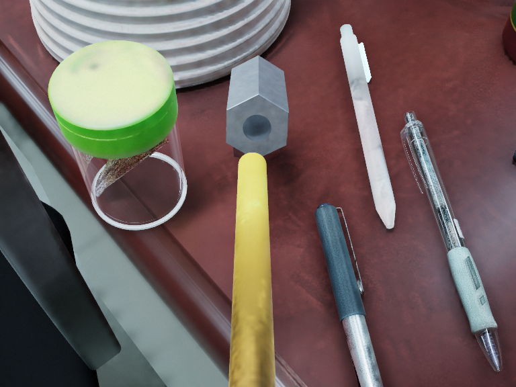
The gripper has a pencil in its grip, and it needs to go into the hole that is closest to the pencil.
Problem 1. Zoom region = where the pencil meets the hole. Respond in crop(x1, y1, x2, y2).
crop(160, 100, 320, 260)
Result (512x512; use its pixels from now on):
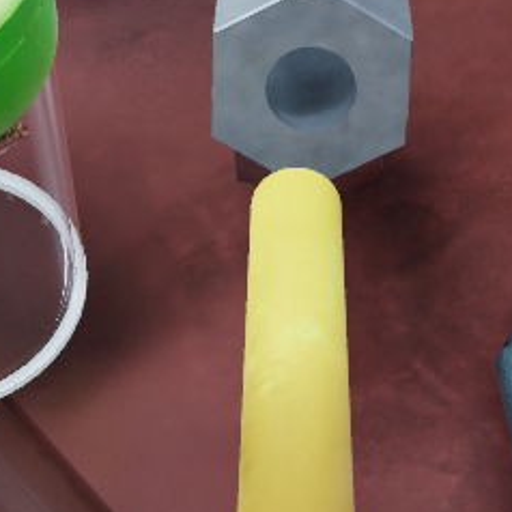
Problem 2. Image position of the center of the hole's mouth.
(310, 89)
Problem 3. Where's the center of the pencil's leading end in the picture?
(296, 208)
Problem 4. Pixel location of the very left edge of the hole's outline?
(265, 89)
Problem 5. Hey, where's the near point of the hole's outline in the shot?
(311, 46)
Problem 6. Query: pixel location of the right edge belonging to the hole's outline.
(356, 90)
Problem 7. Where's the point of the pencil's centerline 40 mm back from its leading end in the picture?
(295, 419)
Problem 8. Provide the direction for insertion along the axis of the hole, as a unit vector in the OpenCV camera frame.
[0.00, -0.48, 0.88]
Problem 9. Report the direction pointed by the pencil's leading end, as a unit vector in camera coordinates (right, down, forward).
[-0.01, -0.50, 0.87]
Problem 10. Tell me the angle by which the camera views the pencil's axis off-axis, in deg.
27 degrees
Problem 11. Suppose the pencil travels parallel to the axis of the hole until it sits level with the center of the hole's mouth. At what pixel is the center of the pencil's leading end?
(298, 89)
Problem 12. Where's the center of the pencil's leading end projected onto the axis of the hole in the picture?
(310, 207)
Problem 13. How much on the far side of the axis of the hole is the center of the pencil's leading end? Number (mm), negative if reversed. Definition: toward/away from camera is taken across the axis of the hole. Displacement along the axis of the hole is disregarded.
0.1
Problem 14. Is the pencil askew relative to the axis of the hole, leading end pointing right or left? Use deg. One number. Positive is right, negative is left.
0
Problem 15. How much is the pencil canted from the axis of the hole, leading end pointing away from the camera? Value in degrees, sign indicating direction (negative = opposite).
-1
